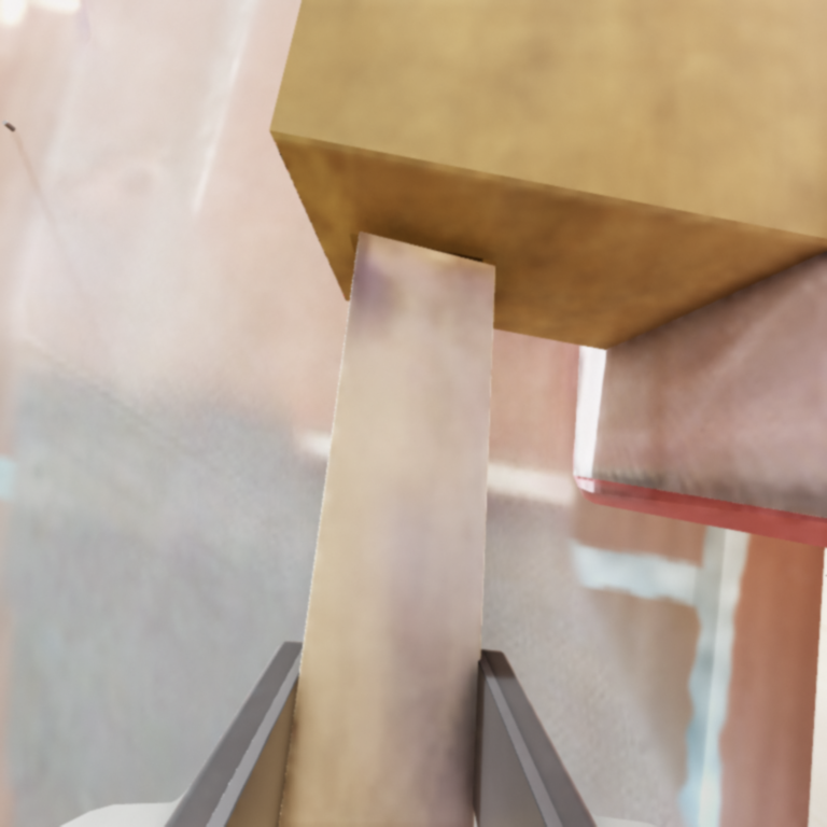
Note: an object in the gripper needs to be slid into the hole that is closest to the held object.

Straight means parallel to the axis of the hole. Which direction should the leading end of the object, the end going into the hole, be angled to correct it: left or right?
right
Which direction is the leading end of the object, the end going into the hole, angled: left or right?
left
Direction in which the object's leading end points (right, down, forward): [0.09, -0.98, 0.18]
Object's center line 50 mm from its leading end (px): [402, 465]
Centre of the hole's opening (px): [421, 275]
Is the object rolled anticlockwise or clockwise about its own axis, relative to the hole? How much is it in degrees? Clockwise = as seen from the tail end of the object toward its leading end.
Clockwise, 10°
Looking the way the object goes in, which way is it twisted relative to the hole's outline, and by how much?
Clockwise, 10°
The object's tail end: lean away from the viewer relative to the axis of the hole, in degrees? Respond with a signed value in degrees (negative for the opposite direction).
-6
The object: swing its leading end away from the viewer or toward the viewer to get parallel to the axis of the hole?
Toward
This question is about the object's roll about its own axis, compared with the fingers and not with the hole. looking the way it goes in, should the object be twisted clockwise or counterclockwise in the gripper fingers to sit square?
counterclockwise
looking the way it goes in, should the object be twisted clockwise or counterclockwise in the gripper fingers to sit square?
counterclockwise
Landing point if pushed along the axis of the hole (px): [424, 257]
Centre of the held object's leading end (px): [420, 275]
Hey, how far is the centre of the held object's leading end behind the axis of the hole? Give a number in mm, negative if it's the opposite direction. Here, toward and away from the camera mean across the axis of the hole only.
-8.8
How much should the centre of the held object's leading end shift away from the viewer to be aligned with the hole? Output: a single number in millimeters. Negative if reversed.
8.8
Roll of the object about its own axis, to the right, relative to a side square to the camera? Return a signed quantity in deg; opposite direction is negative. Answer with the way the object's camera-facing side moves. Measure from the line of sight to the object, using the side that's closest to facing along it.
10
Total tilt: 8°
